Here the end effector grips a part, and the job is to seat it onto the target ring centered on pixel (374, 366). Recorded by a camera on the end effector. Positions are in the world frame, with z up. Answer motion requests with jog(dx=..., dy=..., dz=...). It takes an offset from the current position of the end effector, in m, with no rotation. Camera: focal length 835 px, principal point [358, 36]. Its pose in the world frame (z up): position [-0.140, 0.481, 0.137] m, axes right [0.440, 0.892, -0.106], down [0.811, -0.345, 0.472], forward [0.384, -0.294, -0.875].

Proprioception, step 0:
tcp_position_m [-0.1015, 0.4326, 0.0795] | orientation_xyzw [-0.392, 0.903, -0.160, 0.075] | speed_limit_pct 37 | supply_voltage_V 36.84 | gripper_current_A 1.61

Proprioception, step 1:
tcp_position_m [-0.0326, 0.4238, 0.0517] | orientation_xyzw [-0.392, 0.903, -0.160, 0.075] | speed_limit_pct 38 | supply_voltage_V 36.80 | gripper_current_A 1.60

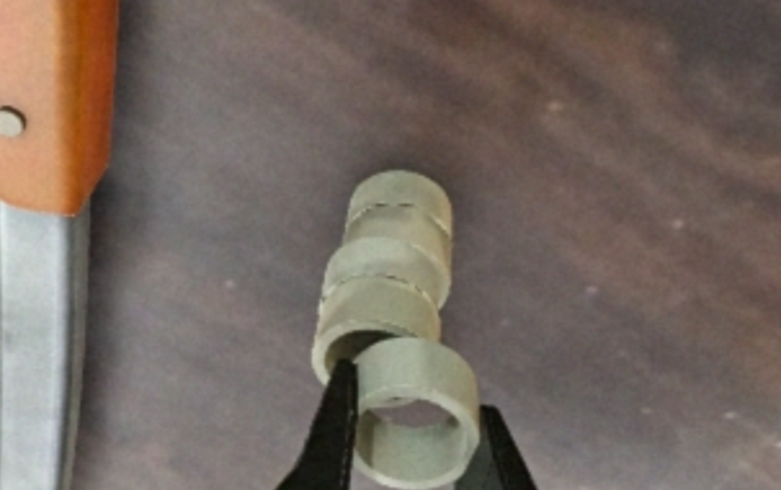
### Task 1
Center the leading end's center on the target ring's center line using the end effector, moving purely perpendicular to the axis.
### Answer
jog(dx=-0.0030, dy=-0.0055, dz=0.0000)
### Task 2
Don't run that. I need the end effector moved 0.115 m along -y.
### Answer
jog(dx=0.0000, dy=-0.1150, dz=0.0000)
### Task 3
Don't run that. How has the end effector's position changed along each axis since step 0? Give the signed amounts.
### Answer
[0.0689, -0.0088, -0.0278]
